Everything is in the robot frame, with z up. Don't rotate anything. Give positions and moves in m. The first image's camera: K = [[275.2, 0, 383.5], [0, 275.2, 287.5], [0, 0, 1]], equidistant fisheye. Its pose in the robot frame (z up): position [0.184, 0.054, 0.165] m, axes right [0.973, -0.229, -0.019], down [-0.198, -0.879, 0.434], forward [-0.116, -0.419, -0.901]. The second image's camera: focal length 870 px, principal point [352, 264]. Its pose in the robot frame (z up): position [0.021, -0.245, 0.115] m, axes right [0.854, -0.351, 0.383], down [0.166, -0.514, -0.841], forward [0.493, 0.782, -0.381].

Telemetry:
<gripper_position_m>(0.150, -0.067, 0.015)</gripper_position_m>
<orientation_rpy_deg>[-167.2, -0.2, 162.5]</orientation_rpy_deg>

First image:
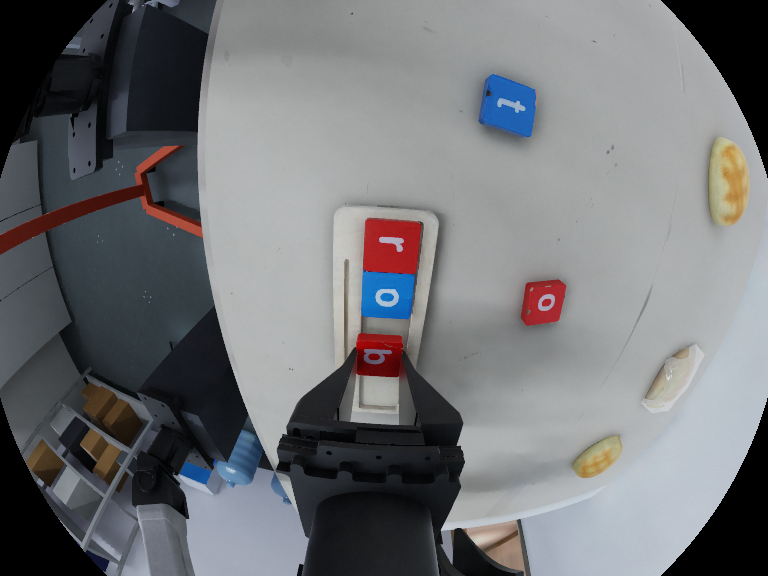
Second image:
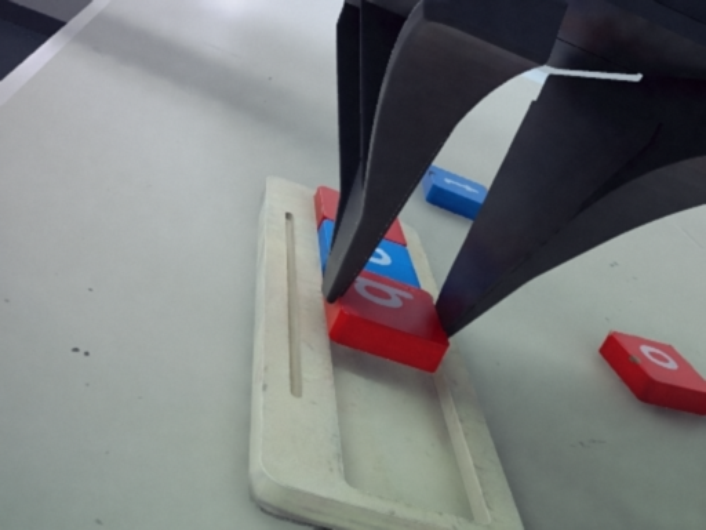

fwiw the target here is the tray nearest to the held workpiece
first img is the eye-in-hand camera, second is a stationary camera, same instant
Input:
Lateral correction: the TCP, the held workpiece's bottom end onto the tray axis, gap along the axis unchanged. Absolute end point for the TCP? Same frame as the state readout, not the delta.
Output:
(0.148, -0.084, 0.015)
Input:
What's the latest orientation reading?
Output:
[-167.2, -0.2, 162.5]
